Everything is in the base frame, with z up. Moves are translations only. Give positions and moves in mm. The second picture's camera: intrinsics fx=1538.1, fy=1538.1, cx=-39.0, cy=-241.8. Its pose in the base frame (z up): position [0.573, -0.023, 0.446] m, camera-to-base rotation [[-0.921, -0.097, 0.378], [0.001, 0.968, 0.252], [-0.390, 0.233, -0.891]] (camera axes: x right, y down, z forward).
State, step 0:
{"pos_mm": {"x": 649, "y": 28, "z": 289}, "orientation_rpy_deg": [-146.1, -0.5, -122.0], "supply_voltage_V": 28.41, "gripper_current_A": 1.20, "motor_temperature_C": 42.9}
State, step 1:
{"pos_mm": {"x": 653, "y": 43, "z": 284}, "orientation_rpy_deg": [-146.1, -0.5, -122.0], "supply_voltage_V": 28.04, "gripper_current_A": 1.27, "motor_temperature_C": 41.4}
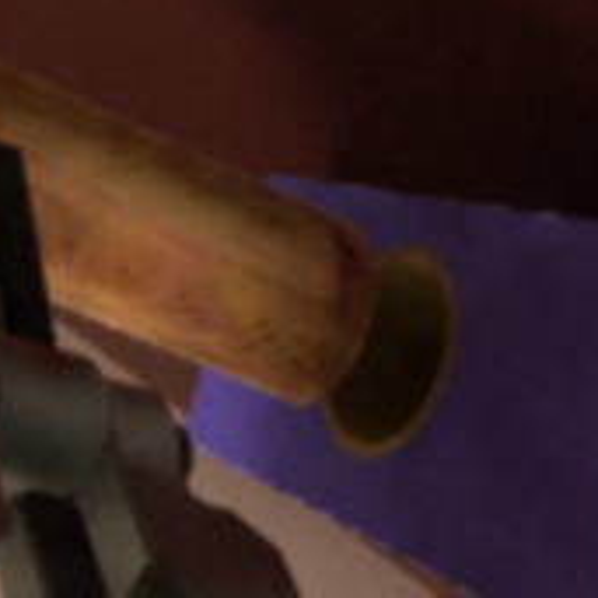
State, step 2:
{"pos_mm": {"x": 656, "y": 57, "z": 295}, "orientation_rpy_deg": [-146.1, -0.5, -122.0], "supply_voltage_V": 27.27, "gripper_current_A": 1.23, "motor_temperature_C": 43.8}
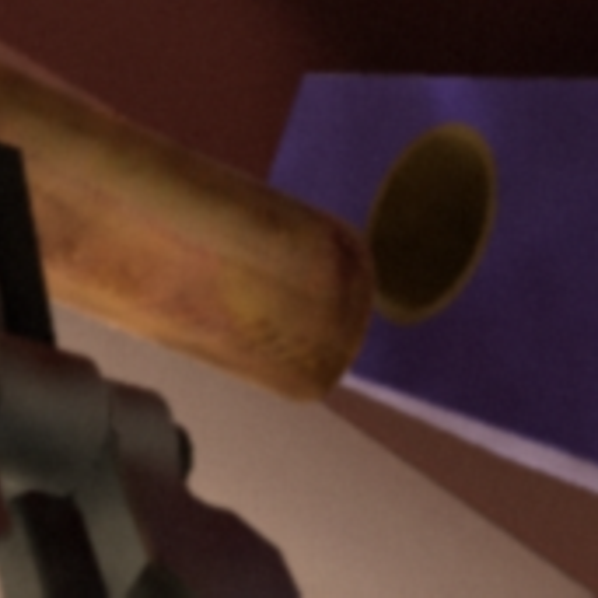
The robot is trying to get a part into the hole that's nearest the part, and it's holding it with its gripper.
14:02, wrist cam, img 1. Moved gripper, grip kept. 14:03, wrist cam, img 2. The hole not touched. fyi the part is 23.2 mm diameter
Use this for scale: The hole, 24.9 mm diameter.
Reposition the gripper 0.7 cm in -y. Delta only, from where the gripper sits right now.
{"x": 0, "y": -7, "z": 0}
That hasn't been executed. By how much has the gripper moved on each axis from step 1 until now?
{"x": 3, "y": 14, "z": 11}
